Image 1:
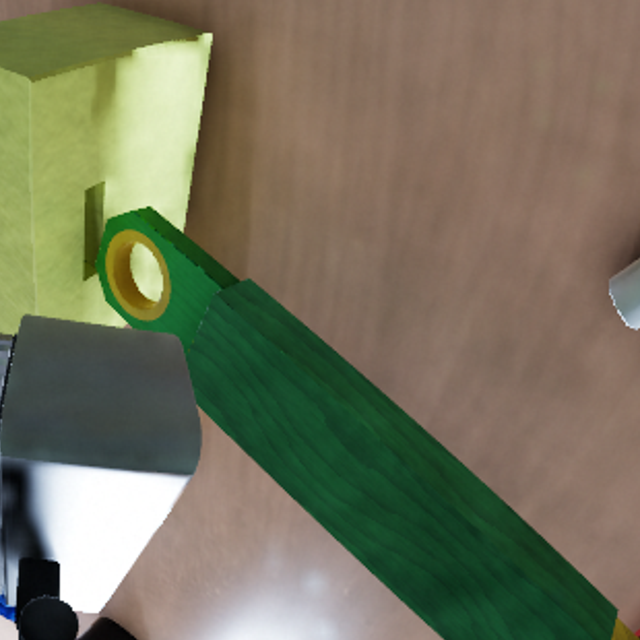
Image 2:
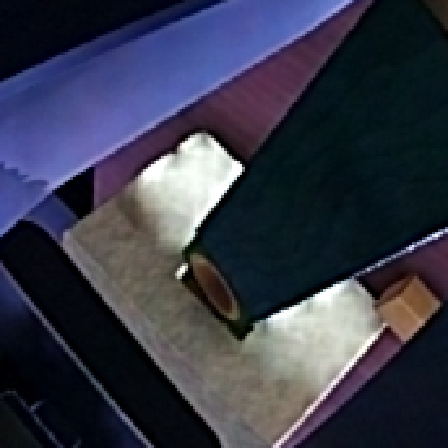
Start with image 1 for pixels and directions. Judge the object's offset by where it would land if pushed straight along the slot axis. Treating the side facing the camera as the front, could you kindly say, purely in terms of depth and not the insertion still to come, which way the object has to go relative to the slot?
Toward the back
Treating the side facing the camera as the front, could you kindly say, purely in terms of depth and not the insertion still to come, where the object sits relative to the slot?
In front of it
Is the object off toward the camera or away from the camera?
toward the camera
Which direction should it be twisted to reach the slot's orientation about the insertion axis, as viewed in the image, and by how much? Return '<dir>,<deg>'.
counterclockwise,8
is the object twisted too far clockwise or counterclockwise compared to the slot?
clockwise
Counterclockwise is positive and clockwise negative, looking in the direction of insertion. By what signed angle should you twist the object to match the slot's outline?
+8°
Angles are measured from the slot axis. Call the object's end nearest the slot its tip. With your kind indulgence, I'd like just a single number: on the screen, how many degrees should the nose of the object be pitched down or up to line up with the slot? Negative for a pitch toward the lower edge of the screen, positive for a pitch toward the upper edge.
-10°
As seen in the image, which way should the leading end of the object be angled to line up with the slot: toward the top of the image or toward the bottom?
bottom
